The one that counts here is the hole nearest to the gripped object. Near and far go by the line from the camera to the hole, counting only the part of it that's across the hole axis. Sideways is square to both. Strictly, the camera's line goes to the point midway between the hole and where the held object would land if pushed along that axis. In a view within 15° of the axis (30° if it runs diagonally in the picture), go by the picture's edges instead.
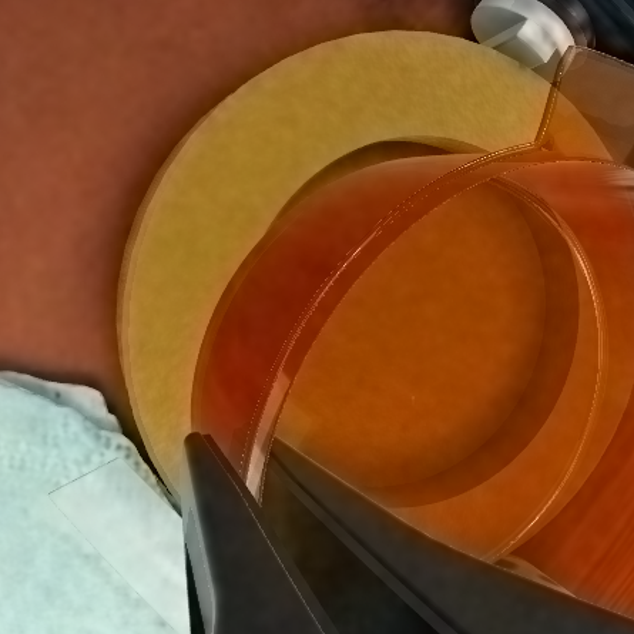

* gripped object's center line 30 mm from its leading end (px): (527, 455)
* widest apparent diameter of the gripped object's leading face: 466 px
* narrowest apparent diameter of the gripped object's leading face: 389 px
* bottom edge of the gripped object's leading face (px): (327, 598)
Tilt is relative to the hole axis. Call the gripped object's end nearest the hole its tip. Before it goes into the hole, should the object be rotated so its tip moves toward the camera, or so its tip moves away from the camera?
It should be rotated so its tip moves away from the camera.
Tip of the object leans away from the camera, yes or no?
No
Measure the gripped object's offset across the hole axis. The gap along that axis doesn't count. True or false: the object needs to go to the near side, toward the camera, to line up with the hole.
False
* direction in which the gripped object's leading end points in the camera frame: [-0.35, -0.08, 0.93]
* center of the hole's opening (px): (426, 327)
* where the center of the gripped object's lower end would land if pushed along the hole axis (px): (348, 355)
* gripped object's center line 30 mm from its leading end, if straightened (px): (519, 444)
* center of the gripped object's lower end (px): (425, 396)
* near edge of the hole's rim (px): (255, 251)
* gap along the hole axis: 39 mm
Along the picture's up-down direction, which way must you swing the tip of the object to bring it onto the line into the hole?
Downward
